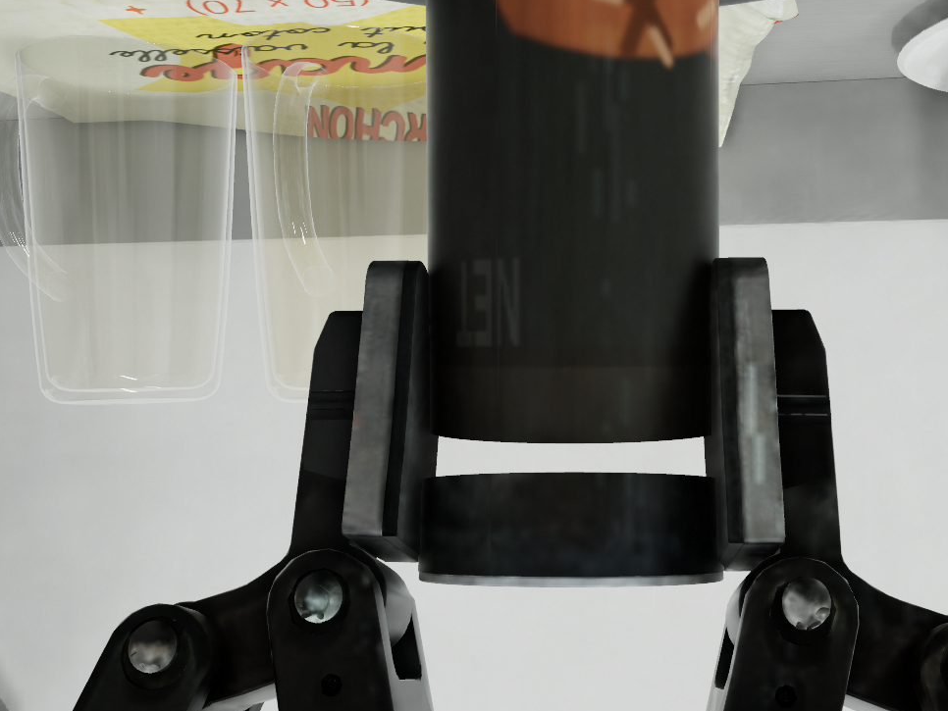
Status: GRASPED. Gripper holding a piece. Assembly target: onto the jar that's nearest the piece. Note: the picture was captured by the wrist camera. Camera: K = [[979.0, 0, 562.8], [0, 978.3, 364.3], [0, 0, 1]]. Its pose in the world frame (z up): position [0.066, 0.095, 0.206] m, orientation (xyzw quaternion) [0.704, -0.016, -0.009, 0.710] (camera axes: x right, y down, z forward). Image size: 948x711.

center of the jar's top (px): (574, 430)
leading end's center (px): (570, 481)
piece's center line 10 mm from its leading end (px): (570, 556)
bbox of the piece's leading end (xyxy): [421, 472, 720, 488]
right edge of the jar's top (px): (719, 429)
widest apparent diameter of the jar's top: 288 px
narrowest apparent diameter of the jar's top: 23 px
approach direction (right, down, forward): [-0.01, -1.00, -0.01]
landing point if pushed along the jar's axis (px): (570, 433)
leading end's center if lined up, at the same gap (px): (574, 477)
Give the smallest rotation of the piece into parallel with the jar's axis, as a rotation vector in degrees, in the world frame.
[10, 0, 0]
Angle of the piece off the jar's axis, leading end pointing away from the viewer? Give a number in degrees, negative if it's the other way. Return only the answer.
10
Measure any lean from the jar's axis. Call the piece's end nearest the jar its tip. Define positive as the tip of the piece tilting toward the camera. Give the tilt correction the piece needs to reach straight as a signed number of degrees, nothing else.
10
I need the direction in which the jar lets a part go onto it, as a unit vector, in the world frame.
[0.00, 0.00, -1.00]
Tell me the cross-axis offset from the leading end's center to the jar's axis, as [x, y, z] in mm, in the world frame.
[0.4, -4.1, 0.0]
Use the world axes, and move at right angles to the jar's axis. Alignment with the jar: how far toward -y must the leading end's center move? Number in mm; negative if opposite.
4
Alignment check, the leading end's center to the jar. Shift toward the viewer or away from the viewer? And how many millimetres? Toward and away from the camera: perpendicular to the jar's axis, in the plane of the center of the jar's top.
away, 4 mm
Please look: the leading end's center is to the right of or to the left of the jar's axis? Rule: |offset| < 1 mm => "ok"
ok
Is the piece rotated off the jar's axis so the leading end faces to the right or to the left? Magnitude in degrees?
0 degrees
